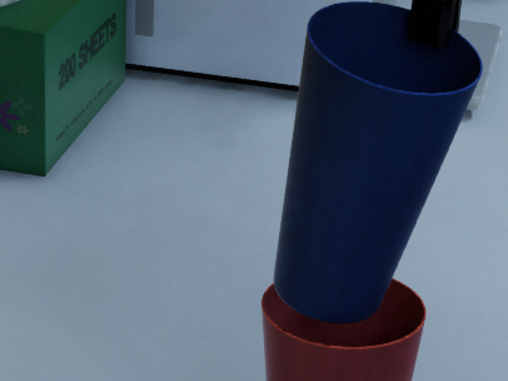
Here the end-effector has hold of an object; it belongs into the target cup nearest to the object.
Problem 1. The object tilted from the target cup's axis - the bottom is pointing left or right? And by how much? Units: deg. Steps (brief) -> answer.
Bottom at (326, 292)
50 mm back along its center line: (347, 216)
If it were straight, that would be at (332, 209)
The difference has a component of 15.7 px right
At about 1.88 px/mm, that's 15.7 / 1.88 = 8.4 mm
Its back end leans asin(8.4 / 50) = 10° that way, so its bottom points left
Answer: Left, 10 degrees

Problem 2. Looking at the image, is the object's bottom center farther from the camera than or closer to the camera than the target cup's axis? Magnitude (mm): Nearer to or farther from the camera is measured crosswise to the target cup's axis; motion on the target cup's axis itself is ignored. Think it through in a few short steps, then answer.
Bottom at (326, 292), target cup at (343, 307)
Gap along the axis ≈ 11.9 mm
Pushed straight in, it lands at (324, 311)
Its miss has a component of 5.9 px closer to the camera
Scale that way ≈ 0.89 px/mm
Offset = 5.9 / 0.89 = 6.6 mm
Answer: Closer, 6.6 mm

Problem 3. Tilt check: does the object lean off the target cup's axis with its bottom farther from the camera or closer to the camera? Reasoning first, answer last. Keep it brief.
Bottom at (326, 292)
50 mm back along its center line: (347, 216)
If it were straight, that would be at (332, 209)
The difference has a component of 4.2 px closer to the camera
At about 0.84 px/mm, that's 4.2 / 0.84 = 5.0 mm
Its back end leans asin(5.0 / 50) = 6° that way, so its bottom points farther from the camera
Answer: Farther

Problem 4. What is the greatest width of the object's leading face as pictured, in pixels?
108 px

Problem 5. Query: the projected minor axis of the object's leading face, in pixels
60 px

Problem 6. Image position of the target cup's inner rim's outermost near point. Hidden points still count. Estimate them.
(341, 347)

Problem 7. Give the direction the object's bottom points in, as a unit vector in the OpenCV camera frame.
[-0.24, 0.80, 0.55]

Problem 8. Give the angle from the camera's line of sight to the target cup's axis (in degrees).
61 degrees
